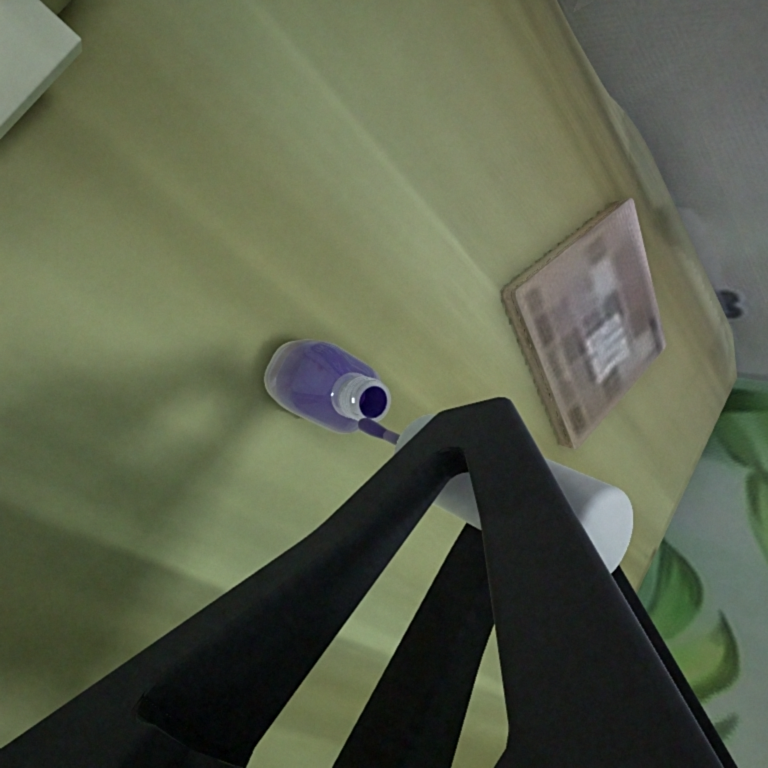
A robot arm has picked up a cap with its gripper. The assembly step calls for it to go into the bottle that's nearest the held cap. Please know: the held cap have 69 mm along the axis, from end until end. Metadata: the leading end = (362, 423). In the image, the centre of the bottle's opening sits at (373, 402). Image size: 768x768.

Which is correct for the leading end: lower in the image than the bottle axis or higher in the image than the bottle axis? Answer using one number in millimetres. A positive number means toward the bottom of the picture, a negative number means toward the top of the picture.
6.5

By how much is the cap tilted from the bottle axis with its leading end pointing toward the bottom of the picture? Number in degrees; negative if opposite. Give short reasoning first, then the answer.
Leading end at (362, 423)
50 mm back along its center line: (505, 490)
If it were straight, that would be at (506, 485)
The difference has a component of 5.3 px toward the bottom of the picture
At about 5.88 px/mm, that's 5.3 / 5.88 = 0.9 mm
Its back end leans asin(0.9 / 50) = 1° that way, so its leading end points toward the top of the picture
Answer: -1

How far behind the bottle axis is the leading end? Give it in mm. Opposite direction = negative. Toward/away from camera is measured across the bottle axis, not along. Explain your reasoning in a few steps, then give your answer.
Leading end at (362, 423), bottle at (373, 402)
Gap along the axis ≈ 6.0 mm
Pushed straight in, it lands at (351, 418)
Its miss has a component of 14.8 px toward the viewer
Scale that way ≈ 3.08 px/mm
Offset = 14.8 / 3.08 = 4.8 mm
Answer: -4.8
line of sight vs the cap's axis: 33°
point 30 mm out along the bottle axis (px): (442, 425)
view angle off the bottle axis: 33°
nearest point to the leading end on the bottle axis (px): (385, 406)
